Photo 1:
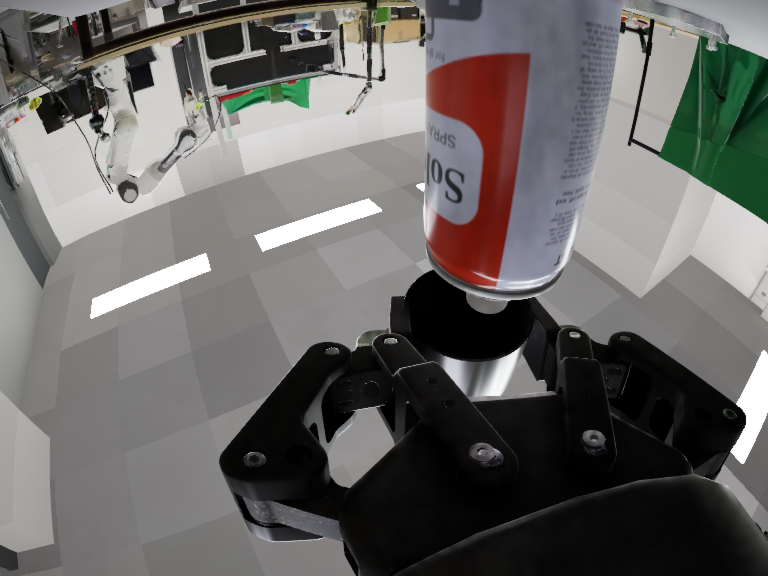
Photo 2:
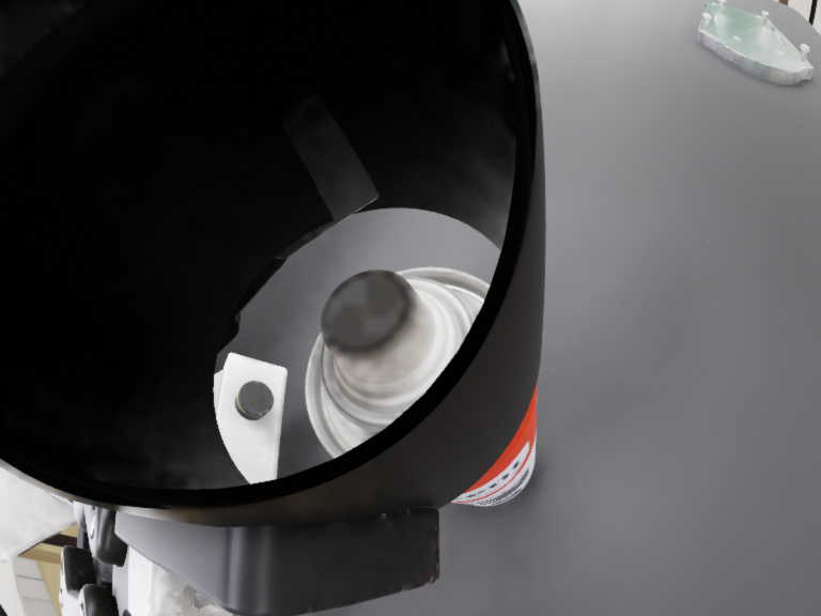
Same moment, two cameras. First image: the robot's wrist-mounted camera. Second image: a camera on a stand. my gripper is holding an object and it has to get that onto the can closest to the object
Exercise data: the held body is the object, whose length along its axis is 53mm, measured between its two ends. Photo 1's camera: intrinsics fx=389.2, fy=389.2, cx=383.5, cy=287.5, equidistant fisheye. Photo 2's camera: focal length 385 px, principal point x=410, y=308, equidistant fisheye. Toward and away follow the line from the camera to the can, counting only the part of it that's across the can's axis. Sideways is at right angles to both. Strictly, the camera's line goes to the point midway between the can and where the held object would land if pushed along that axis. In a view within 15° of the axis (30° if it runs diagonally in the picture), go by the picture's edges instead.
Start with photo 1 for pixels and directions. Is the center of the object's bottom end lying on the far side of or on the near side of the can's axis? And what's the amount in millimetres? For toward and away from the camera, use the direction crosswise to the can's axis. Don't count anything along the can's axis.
2.5 mm to the near side
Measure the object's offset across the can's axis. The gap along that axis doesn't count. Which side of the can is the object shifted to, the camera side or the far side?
The camera side, 2.5 mm.
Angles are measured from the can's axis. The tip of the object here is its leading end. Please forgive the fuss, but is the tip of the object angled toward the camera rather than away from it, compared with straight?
Yes
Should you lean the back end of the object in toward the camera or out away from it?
toward
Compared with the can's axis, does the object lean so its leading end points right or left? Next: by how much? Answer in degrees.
1° right
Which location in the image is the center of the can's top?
x=486, y=300
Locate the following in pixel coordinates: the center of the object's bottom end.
x=469, y=306
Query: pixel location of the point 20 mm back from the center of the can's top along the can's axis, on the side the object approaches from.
x=479, y=333
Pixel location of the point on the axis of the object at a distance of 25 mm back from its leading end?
x=462, y=345
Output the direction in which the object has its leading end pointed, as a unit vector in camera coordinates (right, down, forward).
[-0.03, -0.72, -0.69]
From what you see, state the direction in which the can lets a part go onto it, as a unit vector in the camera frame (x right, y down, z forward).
[-0.03, -0.75, -0.66]
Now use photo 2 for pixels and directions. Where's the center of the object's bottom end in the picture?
x=350, y=340
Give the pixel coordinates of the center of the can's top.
x=364, y=309
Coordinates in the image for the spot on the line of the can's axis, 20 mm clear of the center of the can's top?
x=299, y=226
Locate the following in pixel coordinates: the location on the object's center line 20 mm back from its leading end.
x=276, y=256
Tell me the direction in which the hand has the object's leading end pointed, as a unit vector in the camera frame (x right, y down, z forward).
[0.26, 0.49, 0.83]
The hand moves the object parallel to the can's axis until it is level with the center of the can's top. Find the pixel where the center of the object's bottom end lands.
x=358, y=348
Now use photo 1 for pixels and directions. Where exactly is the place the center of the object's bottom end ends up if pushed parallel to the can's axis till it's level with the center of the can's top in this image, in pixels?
x=470, y=301
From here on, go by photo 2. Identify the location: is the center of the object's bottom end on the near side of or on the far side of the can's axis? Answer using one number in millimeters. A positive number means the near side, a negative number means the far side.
+5.0
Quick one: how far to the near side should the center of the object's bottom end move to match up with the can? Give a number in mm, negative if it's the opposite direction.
-5.0
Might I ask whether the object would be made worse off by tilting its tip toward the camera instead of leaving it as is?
No
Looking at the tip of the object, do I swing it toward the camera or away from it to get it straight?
Toward
